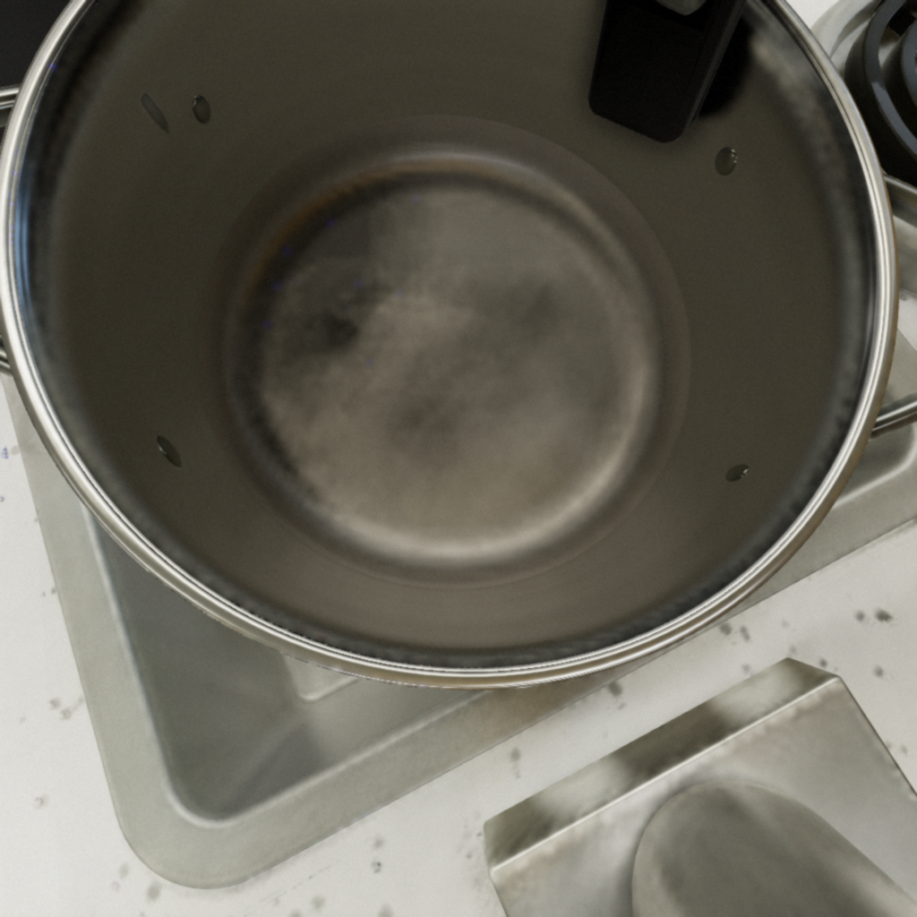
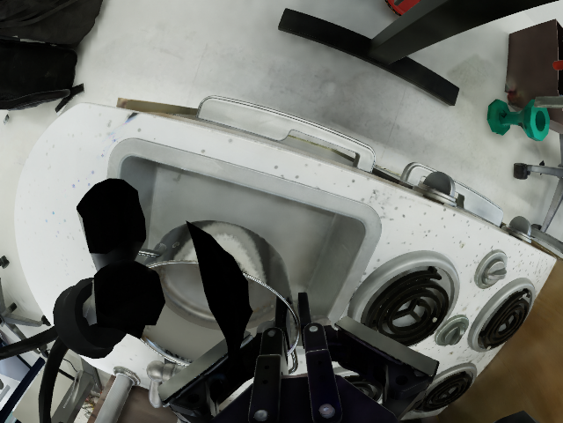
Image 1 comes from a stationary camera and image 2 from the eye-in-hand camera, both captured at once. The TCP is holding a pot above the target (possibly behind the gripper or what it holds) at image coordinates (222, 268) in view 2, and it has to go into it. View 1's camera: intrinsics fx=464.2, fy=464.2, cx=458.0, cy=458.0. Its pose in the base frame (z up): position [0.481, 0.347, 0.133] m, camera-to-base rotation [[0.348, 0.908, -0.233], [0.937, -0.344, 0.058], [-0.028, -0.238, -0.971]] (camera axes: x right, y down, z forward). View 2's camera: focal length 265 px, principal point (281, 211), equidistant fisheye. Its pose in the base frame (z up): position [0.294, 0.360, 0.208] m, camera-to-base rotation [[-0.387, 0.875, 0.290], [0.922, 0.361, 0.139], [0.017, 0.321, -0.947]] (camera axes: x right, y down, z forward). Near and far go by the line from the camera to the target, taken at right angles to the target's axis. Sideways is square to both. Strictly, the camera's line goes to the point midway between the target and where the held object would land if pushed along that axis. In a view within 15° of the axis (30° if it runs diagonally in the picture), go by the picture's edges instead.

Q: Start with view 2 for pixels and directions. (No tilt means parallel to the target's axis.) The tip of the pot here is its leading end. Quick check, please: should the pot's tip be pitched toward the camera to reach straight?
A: No
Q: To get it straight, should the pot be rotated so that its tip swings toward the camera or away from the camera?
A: Away from the camera
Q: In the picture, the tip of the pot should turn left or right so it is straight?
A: right
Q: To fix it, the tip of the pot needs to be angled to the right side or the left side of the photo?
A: It needs to be angled to the right side.
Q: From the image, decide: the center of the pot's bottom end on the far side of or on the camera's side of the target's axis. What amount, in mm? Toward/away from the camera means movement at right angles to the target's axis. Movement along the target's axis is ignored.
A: 1 mm to the camera's side
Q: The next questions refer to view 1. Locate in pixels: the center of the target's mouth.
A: (456, 382)
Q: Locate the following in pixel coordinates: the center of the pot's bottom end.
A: (451, 358)
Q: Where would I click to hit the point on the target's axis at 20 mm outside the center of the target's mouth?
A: (453, 352)
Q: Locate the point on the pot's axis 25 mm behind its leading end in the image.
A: (459, 319)
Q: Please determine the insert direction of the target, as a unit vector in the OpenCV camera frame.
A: [0.03, 0.24, 0.97]
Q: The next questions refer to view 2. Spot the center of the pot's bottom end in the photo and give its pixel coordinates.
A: (219, 275)
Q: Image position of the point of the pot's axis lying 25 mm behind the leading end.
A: (214, 296)
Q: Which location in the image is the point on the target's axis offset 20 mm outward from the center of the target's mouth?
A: (218, 280)
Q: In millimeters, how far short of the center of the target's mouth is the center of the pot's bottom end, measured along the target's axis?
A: 14 mm
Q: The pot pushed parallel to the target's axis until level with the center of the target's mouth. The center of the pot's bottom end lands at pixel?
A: (222, 266)
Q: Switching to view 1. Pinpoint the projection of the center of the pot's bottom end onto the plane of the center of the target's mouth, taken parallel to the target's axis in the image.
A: (453, 379)
